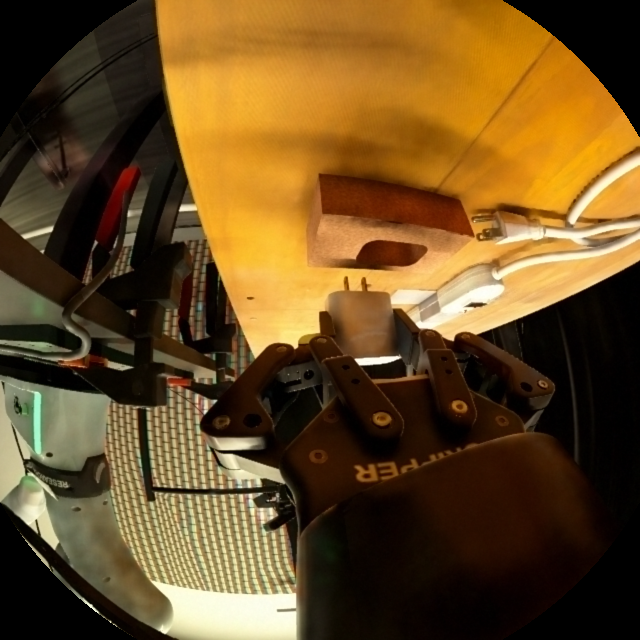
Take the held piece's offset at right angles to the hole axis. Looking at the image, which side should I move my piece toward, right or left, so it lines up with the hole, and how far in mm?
Right, 27 mm

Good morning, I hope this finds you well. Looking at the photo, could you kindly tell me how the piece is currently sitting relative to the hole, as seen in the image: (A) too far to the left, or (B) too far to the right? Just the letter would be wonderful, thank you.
A

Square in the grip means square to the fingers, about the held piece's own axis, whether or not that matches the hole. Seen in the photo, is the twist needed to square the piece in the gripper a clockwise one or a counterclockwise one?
It's a counterclockwise twist.

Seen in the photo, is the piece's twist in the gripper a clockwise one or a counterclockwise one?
It's a clockwise twist.

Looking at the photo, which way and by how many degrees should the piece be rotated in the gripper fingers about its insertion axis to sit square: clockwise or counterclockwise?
counterclockwise, 10°

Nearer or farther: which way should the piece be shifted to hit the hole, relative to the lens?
Nearer
